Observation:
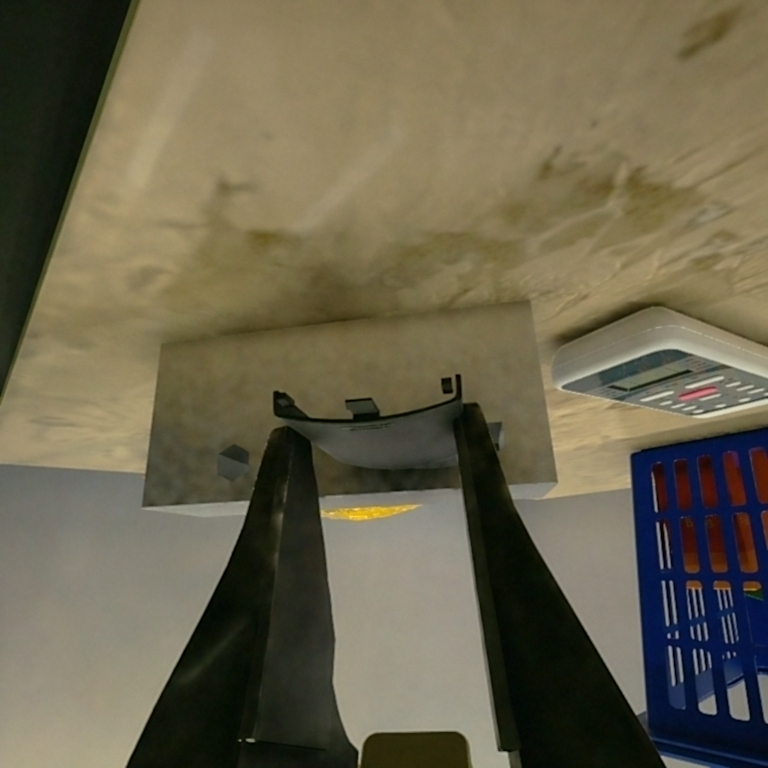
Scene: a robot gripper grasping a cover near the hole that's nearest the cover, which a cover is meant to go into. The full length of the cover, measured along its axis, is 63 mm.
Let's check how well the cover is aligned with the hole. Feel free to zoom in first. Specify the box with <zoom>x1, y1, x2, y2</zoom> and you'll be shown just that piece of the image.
<zoom>150, 220, 540, 610</zoom>
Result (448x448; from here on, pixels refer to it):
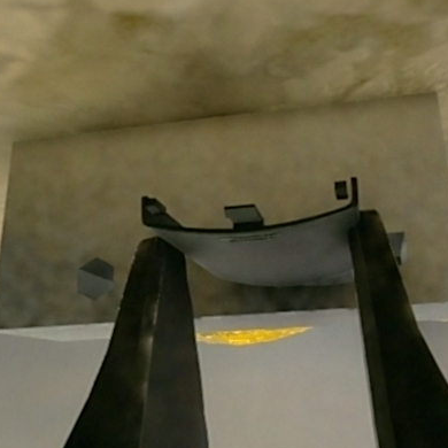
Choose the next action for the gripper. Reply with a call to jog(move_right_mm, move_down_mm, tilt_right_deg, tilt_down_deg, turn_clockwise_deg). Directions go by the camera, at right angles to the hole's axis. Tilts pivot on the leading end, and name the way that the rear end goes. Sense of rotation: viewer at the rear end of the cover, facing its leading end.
jog(9.4, -2.5, -1, 0, 0)
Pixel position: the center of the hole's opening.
[325, 261]
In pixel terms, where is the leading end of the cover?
[289, 270]
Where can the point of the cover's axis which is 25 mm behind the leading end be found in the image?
[274, 250]
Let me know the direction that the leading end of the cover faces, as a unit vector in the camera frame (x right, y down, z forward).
[0.16, 0.32, 0.93]
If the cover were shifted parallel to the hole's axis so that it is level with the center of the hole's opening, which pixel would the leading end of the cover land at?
[290, 271]
